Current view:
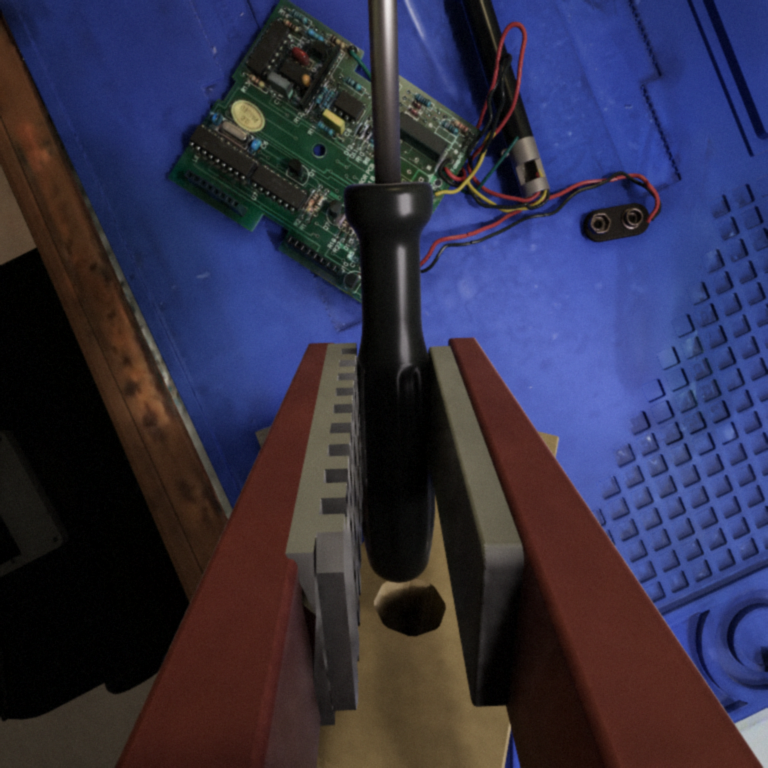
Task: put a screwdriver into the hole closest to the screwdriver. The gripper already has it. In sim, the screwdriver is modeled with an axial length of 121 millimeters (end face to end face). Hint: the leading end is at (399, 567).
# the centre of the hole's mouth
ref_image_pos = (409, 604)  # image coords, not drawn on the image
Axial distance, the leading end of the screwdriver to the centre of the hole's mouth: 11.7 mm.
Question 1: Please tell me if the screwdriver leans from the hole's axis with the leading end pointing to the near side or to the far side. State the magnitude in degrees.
3° to the near side

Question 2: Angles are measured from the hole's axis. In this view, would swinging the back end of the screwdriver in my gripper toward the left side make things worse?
Yes

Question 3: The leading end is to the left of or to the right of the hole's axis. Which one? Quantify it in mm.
3 mm left

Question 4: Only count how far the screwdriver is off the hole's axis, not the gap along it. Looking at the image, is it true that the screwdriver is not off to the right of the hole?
Yes

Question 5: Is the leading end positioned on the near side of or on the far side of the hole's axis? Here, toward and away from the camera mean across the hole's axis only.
near side

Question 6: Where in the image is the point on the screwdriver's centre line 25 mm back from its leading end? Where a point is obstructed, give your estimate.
(395, 432)

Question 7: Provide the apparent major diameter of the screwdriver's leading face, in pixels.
57

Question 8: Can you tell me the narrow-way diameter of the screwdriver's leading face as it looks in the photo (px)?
41

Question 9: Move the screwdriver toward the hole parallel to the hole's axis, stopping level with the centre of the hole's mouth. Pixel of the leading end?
(393, 616)

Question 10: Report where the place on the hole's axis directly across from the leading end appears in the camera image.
(416, 556)
